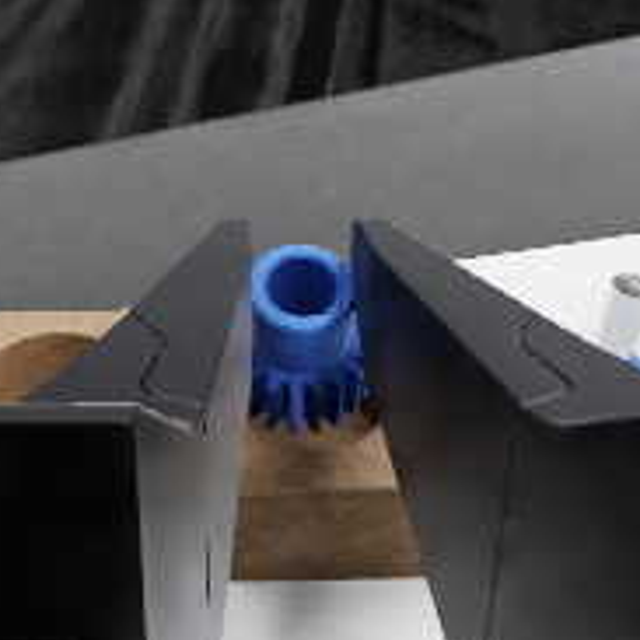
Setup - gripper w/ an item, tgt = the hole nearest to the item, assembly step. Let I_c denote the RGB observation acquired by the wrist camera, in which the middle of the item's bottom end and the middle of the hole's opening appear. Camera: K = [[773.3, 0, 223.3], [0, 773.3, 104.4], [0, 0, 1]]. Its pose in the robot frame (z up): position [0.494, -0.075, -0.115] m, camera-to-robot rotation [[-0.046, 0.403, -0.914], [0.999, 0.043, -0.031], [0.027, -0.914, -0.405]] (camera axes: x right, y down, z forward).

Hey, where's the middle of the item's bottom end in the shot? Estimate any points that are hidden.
[296, 367]
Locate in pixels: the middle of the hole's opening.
[306, 384]
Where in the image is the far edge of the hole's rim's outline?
[310, 331]
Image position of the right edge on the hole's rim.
[388, 395]
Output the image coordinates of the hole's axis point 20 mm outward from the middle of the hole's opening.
[316, 282]
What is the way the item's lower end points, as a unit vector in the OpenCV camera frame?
[0.02, 0.78, 0.62]
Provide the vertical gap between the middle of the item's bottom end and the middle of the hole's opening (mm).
3
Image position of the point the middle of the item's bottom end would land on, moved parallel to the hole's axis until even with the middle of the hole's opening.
[294, 381]
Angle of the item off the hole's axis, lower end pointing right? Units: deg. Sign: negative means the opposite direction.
0
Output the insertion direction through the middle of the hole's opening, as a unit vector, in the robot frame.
[0.00, 0.00, -1.00]
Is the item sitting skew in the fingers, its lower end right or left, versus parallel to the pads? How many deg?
0°
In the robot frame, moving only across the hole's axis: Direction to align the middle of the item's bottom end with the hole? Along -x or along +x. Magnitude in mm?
1 mm +x
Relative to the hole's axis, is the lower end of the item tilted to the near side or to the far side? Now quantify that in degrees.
15° to the far side
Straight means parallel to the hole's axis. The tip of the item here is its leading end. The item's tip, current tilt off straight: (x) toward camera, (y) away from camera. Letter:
y
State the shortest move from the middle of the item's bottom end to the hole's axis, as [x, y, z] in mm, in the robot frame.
[0.5, 1.9, 0.0]
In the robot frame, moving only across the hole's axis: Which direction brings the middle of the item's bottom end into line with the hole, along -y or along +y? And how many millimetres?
2 mm +y
